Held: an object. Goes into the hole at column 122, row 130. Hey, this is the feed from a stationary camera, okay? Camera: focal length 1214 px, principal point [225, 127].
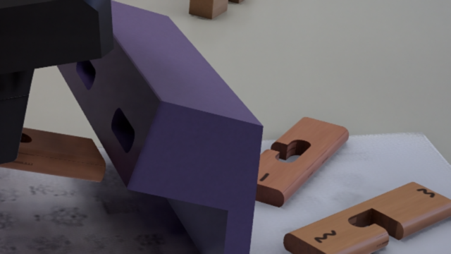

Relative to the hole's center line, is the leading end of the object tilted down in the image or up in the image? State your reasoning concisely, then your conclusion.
Leading end at [95, 160]
20 mm back along its center line: [50, 152]
If it were straight, that would be at [50, 150]
The difference has a component of 2.7 px down in the image
At about 2.43 px/mm, that's 2.7 / 2.43 = 1.1 mm
Its tail end leans asin(1.1 / 20) = 3° that way, so its leading end points up in the image
=> up

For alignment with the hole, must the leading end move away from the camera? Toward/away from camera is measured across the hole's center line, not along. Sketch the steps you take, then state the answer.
Leading end at [95, 160], hole at [122, 130]
Gap along the axis ≈ 1.5 mm
Pushed straight in, it lands at [98, 160]
Its miss has a component of 16.8 px away from the camera
Scale that way ≈ 0.87 px/mm
Offset = 16.8 / 0.87 = 19.3 mm
=> no
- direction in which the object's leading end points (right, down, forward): [0.89, 0.16, 0.44]
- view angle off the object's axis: 70°
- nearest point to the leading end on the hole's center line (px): [119, 129]
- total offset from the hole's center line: 24.1 mm
